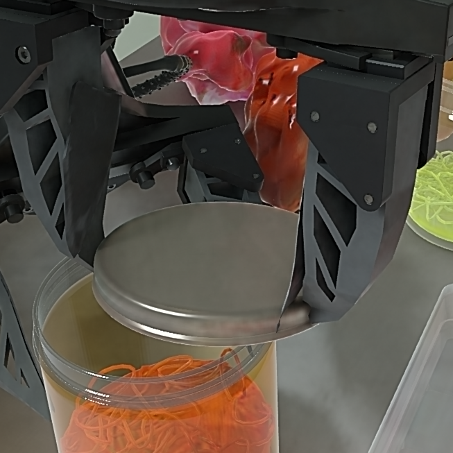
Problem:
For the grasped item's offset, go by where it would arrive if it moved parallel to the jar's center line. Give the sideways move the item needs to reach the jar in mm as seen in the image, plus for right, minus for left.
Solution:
-23 mm

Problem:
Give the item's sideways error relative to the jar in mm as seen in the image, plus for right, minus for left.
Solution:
+23 mm

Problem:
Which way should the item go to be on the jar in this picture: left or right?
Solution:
left

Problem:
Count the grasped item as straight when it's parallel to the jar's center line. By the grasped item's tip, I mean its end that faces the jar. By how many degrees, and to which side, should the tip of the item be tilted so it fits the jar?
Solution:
3.9° to the right

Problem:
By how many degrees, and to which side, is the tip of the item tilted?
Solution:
3.9° to the left

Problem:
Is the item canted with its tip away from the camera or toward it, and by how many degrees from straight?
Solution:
Tip toward the camera, 10.9°

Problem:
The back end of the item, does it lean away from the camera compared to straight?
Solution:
Yes

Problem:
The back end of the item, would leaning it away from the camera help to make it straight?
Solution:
No

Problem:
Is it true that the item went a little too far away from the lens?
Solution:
No
